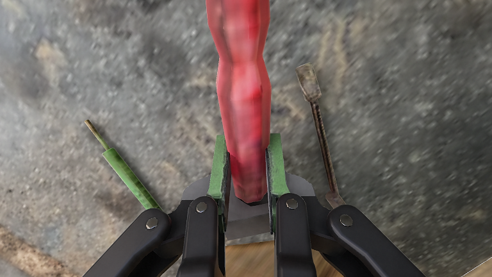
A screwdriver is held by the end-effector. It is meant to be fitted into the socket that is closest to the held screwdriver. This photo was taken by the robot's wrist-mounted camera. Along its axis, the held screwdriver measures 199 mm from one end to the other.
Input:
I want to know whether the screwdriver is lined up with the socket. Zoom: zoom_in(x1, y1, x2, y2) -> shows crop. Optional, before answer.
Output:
zoom_in(140, 97, 320, 277)
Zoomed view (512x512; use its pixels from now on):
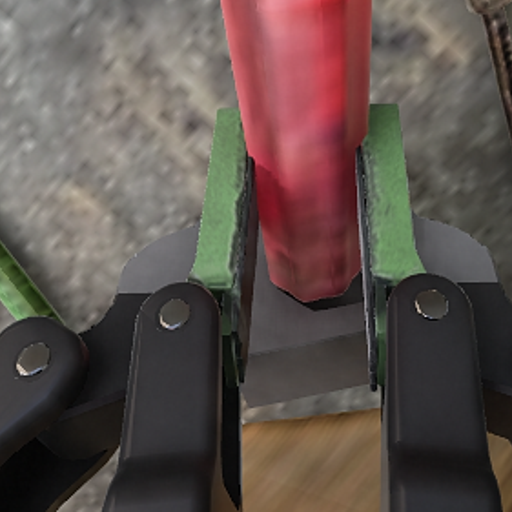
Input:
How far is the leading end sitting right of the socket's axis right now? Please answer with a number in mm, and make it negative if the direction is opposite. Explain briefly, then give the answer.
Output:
Leading end at (315, 262), socket at (326, 254)
Gap along the axis ≈ 2.0 mm
Pushed straight in, it lands at (315, 266)
Its miss has a component of 12.1 px left
Scale that way ≈ 4.04 px/mm
Offset = 12.1 / 4.04 = 3.0 mm
Final answer: -3.0
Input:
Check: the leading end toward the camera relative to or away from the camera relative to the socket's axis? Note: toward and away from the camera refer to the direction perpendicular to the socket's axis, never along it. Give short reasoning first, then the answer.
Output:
Leading end at (315, 262), socket at (326, 254)
Gap along the axis ≈ 2.0 mm
Pushed straight in, it lands at (315, 266)
Its miss has a component of 10.6 px toward the camera
Scale that way ≈ 3.6 px/mm
Offset = 10.6 / 3.6 = 2.9 mm
Final answer: Toward
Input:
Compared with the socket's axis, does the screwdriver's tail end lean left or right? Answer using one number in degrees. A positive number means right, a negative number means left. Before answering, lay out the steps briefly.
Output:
Leading end at (315, 262)
50 mm back along its center line: (301, 113)
If it were straight, that would be at (298, 122)
The difference has a component of 4.0 px right
At about 5.45 px/mm, that's 4.0 / 5.45 = 0.7 mm
Its tail end leans asin(0.7 / 50) = 1° that way, so its leading end points left
Final answer: 1
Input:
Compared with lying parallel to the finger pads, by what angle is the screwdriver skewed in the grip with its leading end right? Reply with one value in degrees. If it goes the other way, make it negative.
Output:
0
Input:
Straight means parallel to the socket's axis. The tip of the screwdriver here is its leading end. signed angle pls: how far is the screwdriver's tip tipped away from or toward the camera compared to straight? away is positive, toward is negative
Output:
-2°
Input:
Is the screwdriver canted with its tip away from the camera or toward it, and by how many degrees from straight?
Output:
Tip toward the camera, 2°
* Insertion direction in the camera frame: [0.08, 0.69, 0.72]
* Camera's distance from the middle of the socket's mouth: 15.1 cm
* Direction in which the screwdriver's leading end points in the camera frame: [0.07, 0.72, 0.69]
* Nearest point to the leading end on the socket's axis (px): (326, 250)
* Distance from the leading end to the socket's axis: 4.2 mm
